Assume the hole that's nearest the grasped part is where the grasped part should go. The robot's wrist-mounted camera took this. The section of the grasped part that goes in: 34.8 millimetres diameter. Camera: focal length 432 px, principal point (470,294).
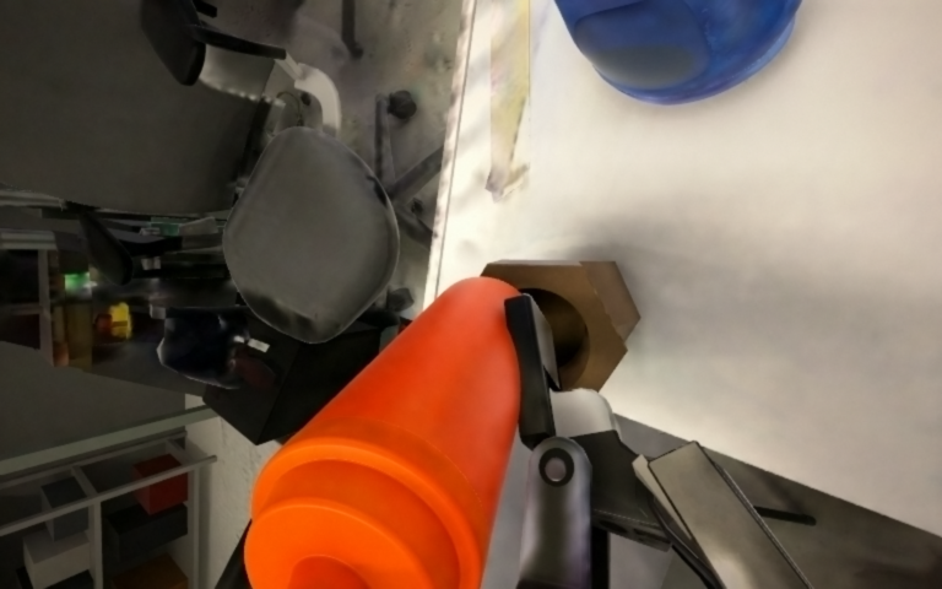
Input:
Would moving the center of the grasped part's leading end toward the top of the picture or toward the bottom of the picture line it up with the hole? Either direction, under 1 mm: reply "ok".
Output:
down

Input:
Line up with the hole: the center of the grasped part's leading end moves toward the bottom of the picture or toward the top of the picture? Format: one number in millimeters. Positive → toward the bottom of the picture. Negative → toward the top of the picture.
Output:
+5.8

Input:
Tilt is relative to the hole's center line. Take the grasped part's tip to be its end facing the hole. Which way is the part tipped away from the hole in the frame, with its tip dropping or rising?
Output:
rising

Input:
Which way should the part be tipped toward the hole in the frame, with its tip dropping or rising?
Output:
dropping

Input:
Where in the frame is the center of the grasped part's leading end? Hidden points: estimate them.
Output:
(484,327)

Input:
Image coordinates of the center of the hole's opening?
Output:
(531,344)

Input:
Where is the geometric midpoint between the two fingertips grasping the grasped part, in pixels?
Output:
(466,326)

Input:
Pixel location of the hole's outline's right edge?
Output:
(590,347)

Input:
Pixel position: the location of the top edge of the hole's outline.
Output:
(532,288)

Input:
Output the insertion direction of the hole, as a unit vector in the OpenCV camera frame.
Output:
[0.20, -0.11, 0.97]

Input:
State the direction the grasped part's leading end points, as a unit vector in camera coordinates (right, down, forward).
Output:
[0.23, -0.28, 0.93]

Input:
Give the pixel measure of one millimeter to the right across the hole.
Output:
3.1

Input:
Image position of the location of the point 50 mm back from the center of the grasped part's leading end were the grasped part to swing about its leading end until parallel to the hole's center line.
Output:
(443,371)

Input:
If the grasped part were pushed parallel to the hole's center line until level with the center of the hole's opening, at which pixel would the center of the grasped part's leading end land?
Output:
(485,325)
